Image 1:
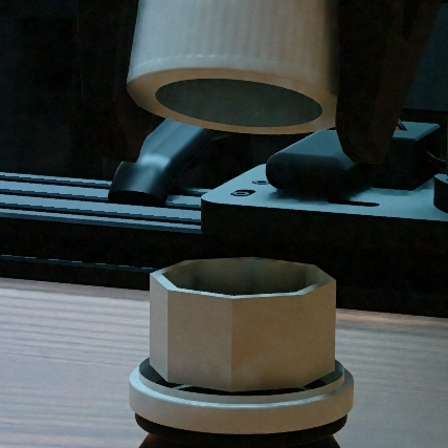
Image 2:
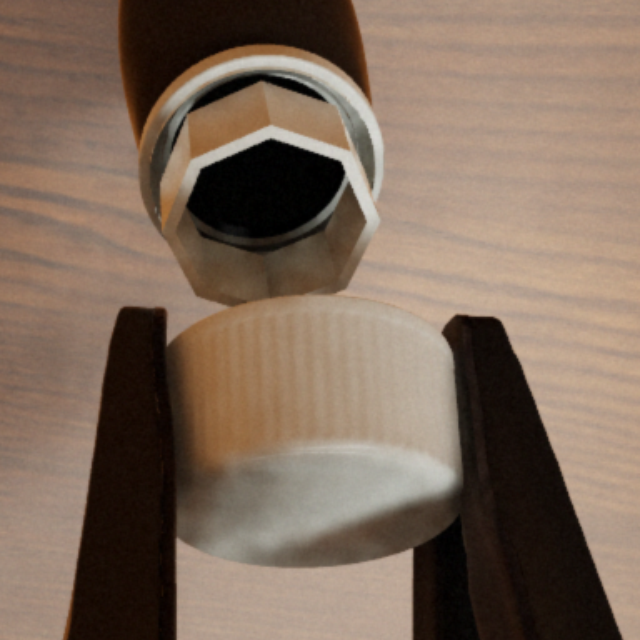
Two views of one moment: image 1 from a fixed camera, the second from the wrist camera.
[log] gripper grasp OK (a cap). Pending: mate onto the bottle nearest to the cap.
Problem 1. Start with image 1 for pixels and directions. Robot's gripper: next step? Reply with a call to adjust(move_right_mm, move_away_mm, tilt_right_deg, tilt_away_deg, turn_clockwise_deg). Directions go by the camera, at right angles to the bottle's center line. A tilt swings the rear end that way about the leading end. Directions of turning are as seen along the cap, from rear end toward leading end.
adjust(0.7, -5.0, -5, -25, 0)
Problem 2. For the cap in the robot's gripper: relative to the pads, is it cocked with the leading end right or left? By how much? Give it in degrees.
0.5° left
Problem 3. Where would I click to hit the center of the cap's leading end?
[238, 103]
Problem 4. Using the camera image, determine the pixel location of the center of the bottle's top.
[242, 276]
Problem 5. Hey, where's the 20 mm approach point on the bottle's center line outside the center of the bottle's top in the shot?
[244, 126]
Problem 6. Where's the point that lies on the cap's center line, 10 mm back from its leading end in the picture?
[245, 30]
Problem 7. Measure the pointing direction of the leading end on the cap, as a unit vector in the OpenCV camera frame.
[-0.08, 0.97, -0.21]
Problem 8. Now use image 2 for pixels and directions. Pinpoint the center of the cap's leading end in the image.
[302, 373]
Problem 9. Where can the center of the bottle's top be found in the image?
[271, 226]
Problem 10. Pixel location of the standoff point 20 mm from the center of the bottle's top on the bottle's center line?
[287, 321]
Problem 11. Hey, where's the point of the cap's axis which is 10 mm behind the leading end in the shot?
[308, 463]
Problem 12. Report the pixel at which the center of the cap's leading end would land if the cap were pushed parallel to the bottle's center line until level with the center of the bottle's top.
[282, 263]
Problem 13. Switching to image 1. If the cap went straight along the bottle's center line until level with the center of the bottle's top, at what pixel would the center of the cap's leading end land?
[237, 268]
